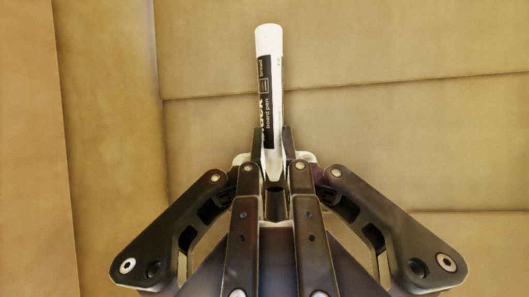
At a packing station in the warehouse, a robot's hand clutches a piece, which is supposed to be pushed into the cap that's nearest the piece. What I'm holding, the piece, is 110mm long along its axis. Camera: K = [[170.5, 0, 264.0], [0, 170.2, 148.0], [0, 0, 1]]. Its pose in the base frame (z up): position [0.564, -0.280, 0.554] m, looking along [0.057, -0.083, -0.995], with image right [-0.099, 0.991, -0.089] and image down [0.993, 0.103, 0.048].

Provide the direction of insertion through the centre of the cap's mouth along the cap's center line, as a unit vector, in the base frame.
[0.99, 0.14, 0.00]
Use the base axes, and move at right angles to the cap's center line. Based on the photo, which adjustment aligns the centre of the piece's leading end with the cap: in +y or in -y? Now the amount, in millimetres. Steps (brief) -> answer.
Move right ≈ 0.2 mm, along [-0.14, 0.99, -0.04]
Move away from the camera ≈ -3.6 mm, along [0.01, -0.04, -1.00]
y: 0.2 × 0.99 + -3.6 × -0.04 = 0.3 mm
Final answer: +y, 0.3 mm
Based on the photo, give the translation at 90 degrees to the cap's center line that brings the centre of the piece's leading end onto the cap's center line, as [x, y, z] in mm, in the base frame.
[-0.1, 0.4, 3.6]
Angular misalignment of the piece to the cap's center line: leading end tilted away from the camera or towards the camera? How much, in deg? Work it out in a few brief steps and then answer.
If it were straight, the piece would be seen about 77° from end-on
It's seen about 65° from end-on
Its rear end leans 77 - 65 = 12° towards the camera, so its leading end points away from the camera
Final answer: away, 12°
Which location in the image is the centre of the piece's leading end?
[274, 179]
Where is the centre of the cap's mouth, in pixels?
[274, 189]
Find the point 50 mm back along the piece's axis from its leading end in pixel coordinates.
[271, 118]
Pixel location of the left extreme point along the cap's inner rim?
[266, 189]
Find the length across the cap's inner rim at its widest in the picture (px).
17 px
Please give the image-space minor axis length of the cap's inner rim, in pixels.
5 px
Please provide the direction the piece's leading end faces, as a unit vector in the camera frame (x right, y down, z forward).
[0.05, 0.97, 0.25]
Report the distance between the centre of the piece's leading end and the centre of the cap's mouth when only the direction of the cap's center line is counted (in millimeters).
7.6 mm
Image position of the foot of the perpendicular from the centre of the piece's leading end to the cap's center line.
[274, 180]
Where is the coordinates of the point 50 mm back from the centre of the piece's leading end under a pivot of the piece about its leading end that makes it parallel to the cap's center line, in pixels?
[271, 119]
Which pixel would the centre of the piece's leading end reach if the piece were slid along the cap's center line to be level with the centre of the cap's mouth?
[274, 188]
